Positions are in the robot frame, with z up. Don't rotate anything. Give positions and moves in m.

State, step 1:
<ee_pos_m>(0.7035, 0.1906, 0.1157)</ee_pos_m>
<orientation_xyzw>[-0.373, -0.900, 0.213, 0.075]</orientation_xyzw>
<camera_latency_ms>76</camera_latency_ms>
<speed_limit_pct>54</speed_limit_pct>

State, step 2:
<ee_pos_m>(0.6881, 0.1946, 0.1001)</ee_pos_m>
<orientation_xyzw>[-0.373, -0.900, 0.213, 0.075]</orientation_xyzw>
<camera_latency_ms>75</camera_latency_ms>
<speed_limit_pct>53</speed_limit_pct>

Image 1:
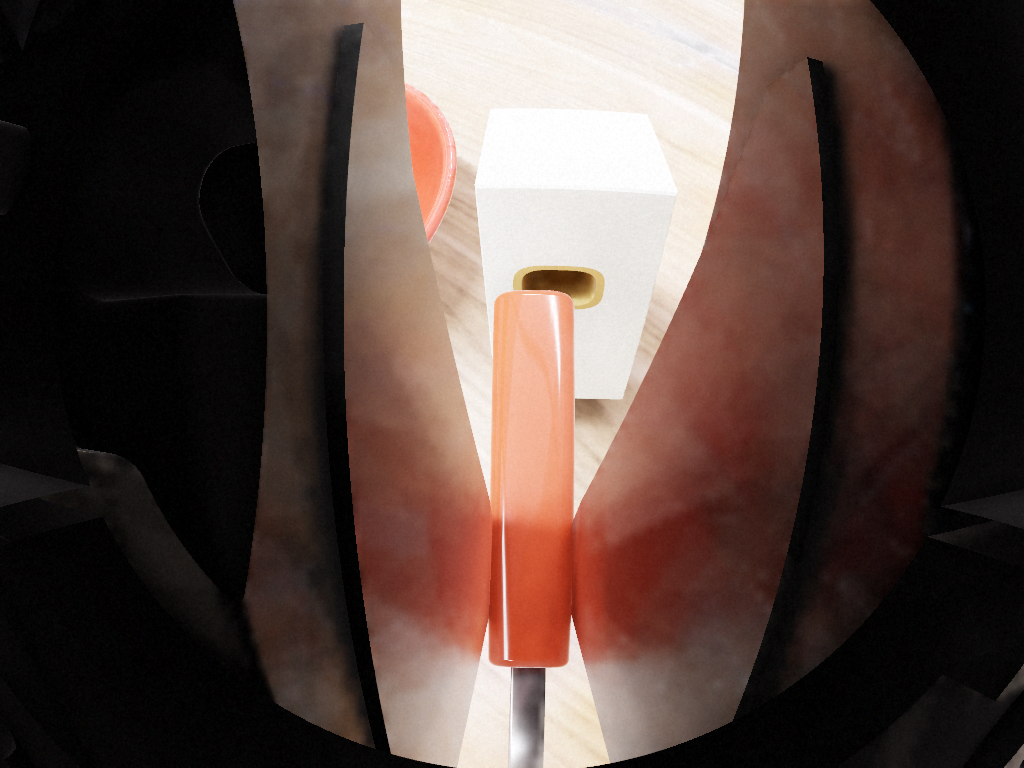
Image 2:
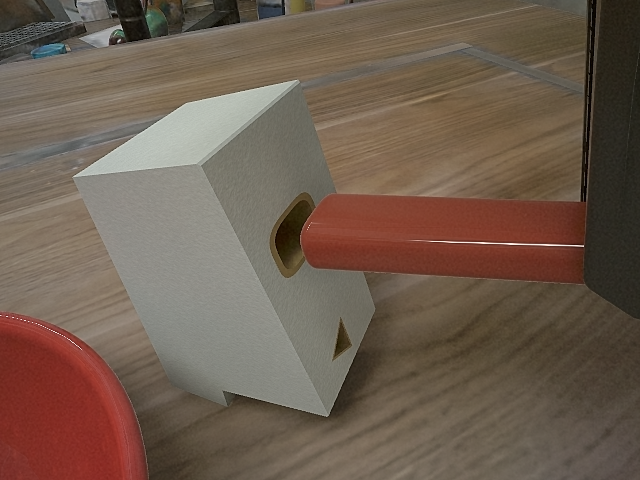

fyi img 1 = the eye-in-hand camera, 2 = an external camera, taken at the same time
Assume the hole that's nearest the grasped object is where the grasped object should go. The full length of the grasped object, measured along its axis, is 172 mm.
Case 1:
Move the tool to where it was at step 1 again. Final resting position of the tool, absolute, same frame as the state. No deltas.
(0.7035, 0.1906, 0.1157)
